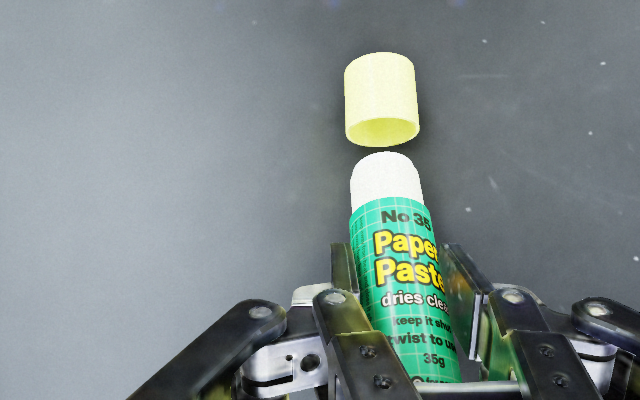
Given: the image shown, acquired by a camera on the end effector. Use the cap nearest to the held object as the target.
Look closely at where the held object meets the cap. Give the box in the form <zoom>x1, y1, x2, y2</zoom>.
<zoom>190, 10, 580, 400</zoom>
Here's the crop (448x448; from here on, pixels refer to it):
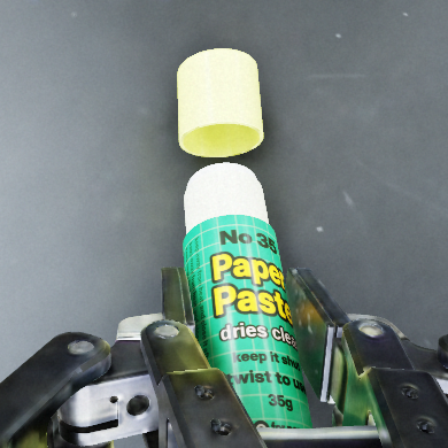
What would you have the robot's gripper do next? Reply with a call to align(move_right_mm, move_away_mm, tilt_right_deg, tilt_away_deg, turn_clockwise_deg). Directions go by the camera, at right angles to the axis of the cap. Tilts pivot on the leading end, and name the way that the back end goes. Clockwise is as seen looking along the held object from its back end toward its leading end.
align(0.6, 2.0, -3, 21, 0)
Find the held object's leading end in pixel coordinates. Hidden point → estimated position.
(221, 186)
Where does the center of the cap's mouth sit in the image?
(220, 141)
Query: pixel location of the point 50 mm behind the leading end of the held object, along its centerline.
(237, 313)
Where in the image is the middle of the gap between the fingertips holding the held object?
(234, 298)
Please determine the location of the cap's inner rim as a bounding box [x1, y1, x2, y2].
[183, 124, 259, 155]
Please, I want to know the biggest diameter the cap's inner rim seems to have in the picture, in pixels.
77 px
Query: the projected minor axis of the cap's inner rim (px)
32 px
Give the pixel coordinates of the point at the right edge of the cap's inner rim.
(259, 138)
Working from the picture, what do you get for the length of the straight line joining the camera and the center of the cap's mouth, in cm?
20.5 cm
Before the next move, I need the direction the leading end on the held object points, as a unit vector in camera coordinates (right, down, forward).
[-0.01, -0.78, 0.62]
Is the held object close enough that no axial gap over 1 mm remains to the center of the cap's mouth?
No
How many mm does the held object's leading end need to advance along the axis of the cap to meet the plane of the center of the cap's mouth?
18.2 mm
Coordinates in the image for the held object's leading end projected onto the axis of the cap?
(223, 188)
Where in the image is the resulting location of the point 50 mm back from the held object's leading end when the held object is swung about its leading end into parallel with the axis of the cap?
(229, 331)
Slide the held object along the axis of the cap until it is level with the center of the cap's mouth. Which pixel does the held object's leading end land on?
(219, 138)
